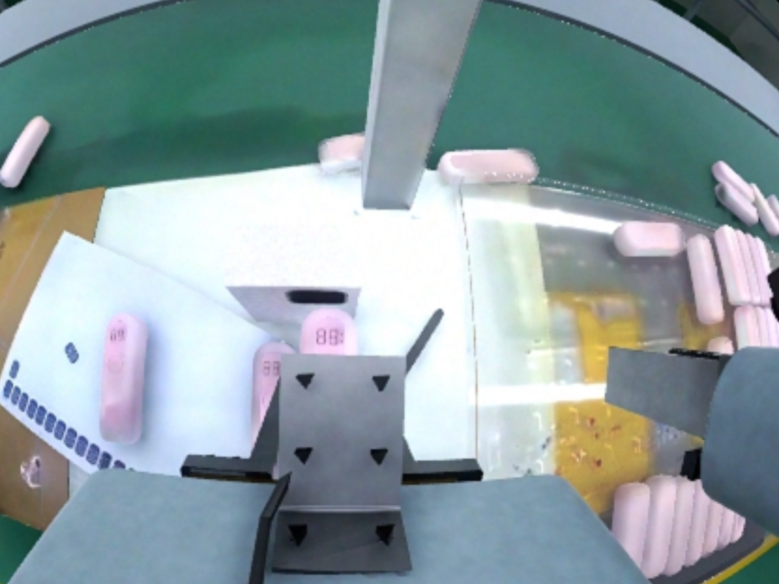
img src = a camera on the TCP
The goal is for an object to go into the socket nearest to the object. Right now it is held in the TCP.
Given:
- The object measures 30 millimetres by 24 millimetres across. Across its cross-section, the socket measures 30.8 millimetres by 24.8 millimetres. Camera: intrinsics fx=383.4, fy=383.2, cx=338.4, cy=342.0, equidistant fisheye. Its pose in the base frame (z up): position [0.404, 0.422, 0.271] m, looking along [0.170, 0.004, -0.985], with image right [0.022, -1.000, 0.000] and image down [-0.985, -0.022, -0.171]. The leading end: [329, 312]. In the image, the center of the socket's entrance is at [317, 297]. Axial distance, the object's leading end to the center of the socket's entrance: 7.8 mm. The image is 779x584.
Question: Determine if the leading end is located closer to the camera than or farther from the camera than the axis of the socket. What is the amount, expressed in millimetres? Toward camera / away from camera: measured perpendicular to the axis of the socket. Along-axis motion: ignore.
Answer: Unclear from this view: probably between 3.0 mm closer and 13.0 mm farther. I'd look again from closer, or from another side.

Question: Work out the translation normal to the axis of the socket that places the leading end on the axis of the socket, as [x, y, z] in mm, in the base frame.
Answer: [0.0, 6.9, 2.1]

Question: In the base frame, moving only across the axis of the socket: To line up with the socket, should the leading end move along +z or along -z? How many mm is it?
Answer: Unclear from this view: somewhere between 8.0 mm -z and 8.0 mm +z. I'd look again from closer, or from another side.

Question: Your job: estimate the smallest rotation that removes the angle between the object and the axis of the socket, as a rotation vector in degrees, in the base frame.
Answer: [0, -8, 0]

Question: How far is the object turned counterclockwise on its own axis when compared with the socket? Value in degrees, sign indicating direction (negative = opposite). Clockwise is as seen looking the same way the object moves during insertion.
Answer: -5

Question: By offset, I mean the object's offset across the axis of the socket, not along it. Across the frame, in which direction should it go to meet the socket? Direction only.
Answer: left

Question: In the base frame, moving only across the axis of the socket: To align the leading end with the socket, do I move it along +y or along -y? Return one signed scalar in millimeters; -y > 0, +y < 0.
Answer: -6.9

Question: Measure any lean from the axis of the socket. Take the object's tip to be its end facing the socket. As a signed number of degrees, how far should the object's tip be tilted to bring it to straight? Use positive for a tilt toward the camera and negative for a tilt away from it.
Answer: +8°

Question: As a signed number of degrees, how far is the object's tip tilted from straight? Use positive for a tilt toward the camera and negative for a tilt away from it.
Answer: -8°

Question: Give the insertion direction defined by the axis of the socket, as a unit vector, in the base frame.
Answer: [1.00, 0.00, 0.00]

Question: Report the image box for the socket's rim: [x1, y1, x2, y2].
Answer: [288, 290, 344, 304]

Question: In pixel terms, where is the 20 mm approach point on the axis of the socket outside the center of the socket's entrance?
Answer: [315, 333]

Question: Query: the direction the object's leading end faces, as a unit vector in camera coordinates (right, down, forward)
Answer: [0.02, -0.95, 0.30]

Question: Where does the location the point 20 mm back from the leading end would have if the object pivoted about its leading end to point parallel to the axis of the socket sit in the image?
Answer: [328, 347]

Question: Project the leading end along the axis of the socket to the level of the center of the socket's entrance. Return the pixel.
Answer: [329, 299]
